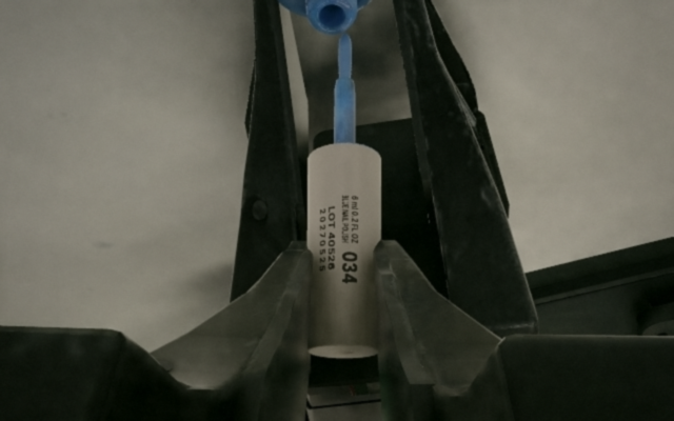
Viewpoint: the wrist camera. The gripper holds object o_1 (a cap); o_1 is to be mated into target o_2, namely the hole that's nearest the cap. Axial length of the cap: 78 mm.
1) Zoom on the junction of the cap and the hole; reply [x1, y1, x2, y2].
[260, 0, 410, 150]
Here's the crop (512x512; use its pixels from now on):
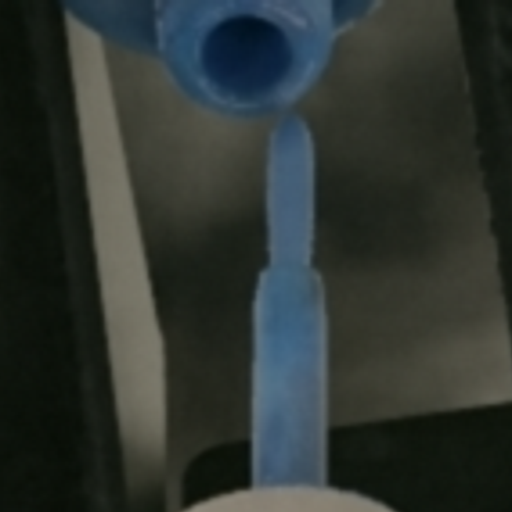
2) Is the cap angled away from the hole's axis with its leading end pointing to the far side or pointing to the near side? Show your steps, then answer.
If it were straight, the cap would be seen about 34° from end-on
It's seen about 53° from end-on
Its tail end leans 53 - 34 = 19° to the far side, so its leading end points to the near side
Final answer: near side
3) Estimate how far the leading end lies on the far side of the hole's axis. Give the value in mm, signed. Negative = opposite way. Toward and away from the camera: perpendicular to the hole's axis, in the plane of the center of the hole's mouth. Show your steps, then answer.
Leading end at x=291, y=119, hole at x=246, y=56
Gap along the axis ≈ 2.1 mm
Pushed straight in, it lands at x=289, y=102
Its miss has a component of 49.7 px to the far side
Scale that way ≈ 12.04 px/mm
Offset = 49.7 / 12.04 = 4.1 mm
Final answer: +4.1
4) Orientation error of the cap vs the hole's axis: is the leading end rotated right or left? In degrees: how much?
right, 4°
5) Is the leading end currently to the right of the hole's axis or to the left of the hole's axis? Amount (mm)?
right, 2.8 mm
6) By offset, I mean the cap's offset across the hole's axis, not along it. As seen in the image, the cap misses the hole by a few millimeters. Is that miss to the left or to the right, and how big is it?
To the right, 2.8 mm
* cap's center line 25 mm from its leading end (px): x=289, y=422
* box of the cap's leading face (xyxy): [272, 107, 310, 131]
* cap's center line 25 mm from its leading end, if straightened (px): x=311, y=339
